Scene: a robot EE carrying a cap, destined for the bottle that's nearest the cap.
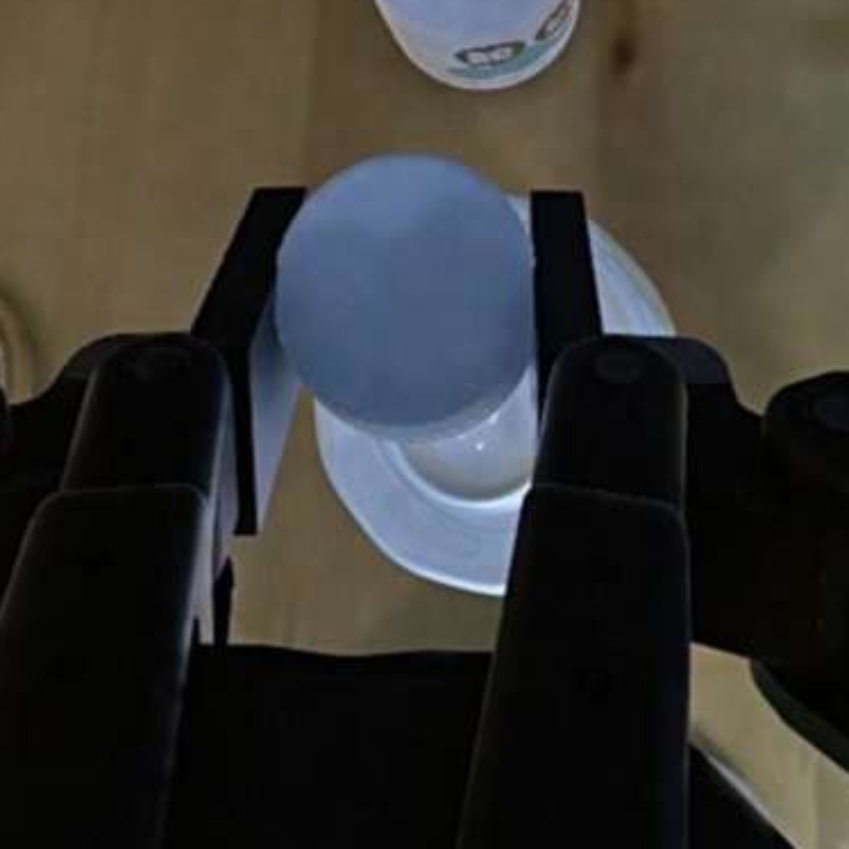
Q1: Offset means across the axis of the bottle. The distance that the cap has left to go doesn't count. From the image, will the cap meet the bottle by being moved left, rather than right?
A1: No
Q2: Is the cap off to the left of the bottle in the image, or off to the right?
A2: It's off to the left.
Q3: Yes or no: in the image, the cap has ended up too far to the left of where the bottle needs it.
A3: Yes
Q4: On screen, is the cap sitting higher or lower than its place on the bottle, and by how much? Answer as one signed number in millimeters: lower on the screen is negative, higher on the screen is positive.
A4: +11.3 mm
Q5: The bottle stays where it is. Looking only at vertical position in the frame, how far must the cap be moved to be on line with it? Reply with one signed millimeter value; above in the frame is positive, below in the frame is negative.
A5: -11.3 mm
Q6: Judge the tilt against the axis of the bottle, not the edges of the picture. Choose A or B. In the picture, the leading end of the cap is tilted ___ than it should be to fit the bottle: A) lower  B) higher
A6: A
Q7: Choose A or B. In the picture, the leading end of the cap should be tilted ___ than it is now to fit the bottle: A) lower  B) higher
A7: B
